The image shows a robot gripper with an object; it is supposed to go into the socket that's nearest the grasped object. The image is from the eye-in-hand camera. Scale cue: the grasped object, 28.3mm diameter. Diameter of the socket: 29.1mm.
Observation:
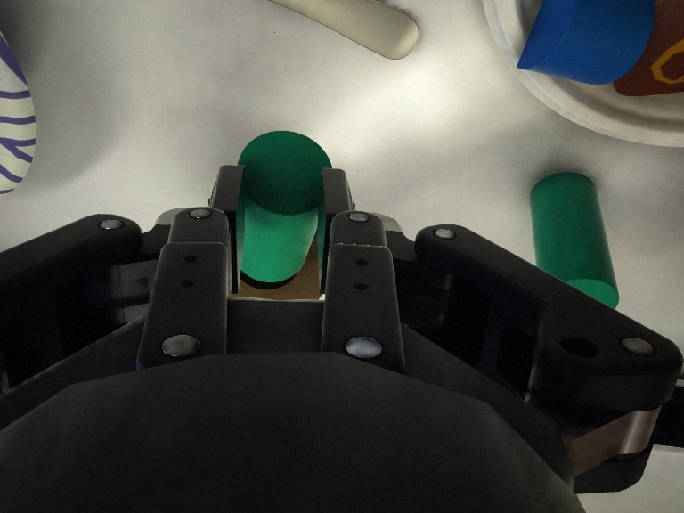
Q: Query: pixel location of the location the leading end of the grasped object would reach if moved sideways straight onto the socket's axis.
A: (268, 247)
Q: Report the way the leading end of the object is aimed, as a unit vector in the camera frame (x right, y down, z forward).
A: [-0.18, 0.36, 0.91]
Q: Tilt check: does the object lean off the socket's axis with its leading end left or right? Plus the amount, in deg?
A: 0.8° left
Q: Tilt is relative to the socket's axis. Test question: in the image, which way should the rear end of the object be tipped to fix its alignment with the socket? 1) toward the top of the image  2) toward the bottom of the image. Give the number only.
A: 2
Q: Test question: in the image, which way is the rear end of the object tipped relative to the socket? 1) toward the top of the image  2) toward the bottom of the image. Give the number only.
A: 1
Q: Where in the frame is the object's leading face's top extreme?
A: (269, 212)
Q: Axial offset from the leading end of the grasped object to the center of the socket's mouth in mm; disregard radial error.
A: Can't tell exactly when looking along the axis: probably 0 to 21 mm. A side view would help.
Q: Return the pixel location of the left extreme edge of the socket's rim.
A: (228, 251)
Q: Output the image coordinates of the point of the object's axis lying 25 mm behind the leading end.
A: (275, 219)
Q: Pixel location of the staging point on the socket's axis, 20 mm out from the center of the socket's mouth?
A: (270, 243)
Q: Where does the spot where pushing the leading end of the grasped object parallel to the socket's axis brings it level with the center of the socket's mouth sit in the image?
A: (267, 251)
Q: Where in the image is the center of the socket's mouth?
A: (267, 252)
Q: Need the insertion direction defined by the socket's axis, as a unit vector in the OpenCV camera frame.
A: [-0.17, 0.15, 0.97]
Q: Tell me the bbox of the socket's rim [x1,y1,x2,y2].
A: [228, 215, 304, 289]
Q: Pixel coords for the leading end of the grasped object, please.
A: (269, 247)
